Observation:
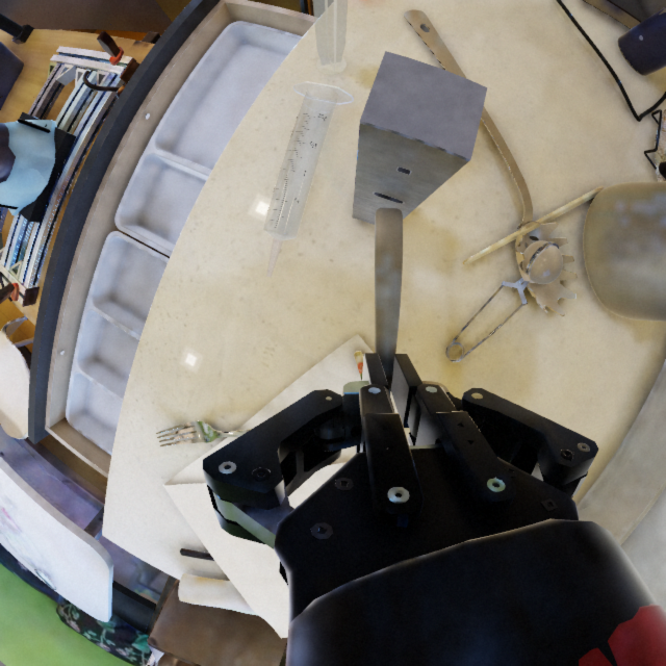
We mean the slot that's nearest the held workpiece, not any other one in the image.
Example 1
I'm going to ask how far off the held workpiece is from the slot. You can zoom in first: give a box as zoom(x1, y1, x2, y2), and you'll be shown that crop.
zoom(320, 170, 450, 300)
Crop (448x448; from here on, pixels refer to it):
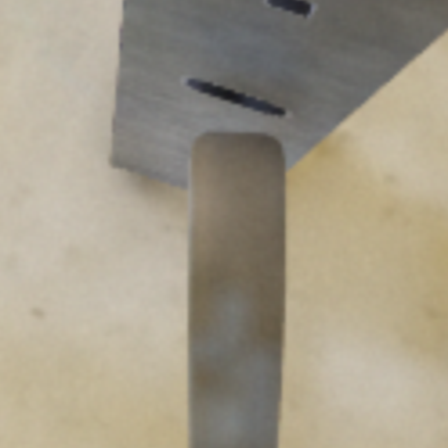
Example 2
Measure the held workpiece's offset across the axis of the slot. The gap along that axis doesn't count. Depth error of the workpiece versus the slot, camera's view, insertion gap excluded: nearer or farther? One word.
nearer
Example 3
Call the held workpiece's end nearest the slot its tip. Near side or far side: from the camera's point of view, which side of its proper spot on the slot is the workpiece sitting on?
Near side
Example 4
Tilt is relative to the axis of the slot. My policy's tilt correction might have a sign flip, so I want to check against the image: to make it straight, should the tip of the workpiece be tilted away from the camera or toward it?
The tip should be tilted toward the camera.
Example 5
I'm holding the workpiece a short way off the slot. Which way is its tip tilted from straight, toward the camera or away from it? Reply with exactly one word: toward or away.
away
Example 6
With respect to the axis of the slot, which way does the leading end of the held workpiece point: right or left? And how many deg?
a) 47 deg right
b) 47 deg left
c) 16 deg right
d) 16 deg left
d
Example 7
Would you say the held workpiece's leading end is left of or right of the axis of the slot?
Right
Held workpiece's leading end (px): (237, 132)
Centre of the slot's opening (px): (236, 97)
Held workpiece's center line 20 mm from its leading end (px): (236, 258)
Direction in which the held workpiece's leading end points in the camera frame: [0.03, -1.00, -0.09]
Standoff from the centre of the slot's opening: 7.4 mm
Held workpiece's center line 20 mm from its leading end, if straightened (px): (199, 253)
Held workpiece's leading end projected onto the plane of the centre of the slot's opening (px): (251, 89)
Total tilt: 17 deg
